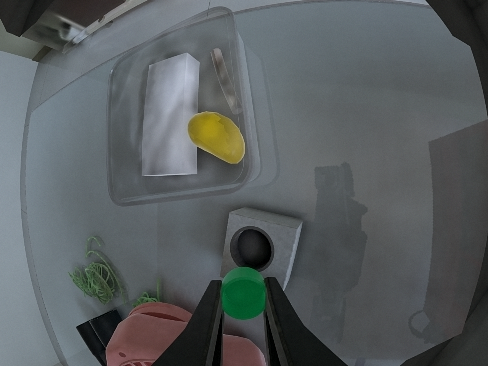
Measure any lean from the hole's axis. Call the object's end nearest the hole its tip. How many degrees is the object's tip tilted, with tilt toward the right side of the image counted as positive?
-22.0°

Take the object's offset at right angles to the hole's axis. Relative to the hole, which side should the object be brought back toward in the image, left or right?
Left

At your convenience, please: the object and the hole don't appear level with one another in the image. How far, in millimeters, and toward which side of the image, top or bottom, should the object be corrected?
Toward the top, 12 mm

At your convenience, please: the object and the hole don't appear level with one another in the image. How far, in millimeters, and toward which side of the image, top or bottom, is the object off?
Toward the bottom, 12 mm

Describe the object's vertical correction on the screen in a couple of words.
Move it up
